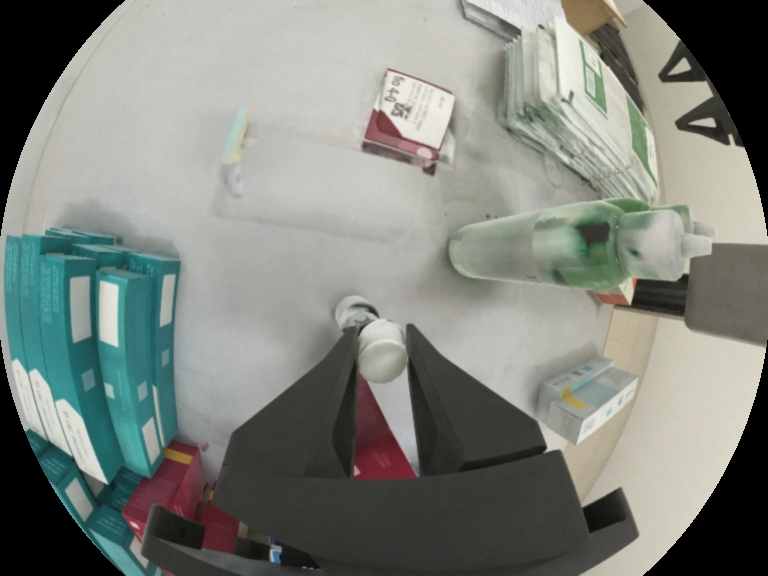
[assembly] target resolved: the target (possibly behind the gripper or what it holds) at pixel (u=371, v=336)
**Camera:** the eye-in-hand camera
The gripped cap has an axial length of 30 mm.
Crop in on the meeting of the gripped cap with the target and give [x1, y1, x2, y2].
[350, 290, 450, 390]
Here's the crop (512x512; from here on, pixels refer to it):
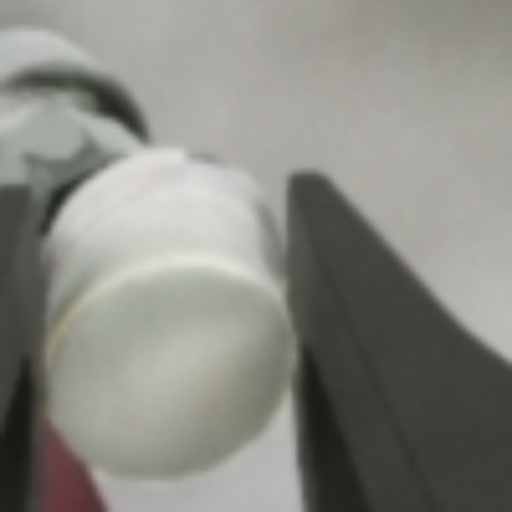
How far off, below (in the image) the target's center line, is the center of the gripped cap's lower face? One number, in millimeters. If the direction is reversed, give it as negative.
0.6
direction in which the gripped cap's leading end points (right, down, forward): [-0.03, -0.11, 0.99]
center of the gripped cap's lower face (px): [159, 256]
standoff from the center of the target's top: 5.8 mm
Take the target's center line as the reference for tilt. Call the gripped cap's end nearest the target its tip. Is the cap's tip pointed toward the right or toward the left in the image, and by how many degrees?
Toward the right, 12.5°
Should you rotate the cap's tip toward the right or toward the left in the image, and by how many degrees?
Toward the left, 12.5°
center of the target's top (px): [109, 236]
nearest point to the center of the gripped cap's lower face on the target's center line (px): [122, 253]
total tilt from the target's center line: 12.5°
